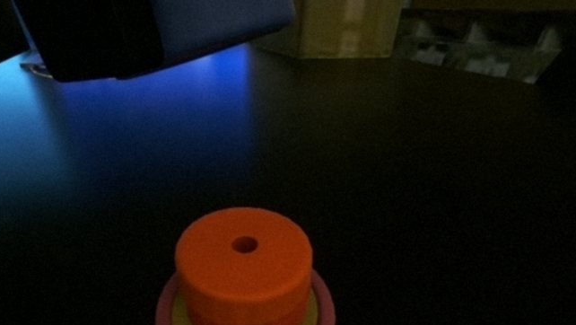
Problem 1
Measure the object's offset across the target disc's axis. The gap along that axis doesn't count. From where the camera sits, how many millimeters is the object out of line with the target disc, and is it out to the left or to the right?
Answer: 8 mm, to the left

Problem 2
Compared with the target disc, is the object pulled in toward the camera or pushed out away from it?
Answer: Pushed out

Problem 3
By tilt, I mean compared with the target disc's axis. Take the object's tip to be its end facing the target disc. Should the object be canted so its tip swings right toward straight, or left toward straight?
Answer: Left

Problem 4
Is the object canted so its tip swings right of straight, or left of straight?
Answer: Right

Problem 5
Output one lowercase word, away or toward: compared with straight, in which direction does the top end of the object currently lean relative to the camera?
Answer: away

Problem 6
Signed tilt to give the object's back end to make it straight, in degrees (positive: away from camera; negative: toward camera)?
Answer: -7.7°
